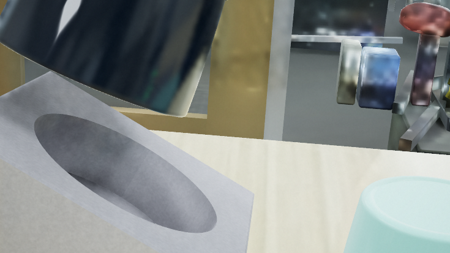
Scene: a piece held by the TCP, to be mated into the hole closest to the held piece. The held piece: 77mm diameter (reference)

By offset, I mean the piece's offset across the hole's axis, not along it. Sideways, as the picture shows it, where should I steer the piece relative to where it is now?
Further right

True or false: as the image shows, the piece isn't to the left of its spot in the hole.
False

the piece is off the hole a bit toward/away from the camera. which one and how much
away, 2.3 mm

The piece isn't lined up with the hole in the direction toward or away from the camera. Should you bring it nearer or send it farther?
Nearer

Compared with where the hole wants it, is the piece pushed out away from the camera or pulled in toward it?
Pushed out

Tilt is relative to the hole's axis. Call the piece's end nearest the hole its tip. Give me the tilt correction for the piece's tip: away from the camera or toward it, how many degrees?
Away from the camera, 8°

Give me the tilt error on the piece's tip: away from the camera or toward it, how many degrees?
Toward the camera, 8°

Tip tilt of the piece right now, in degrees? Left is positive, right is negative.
-7°
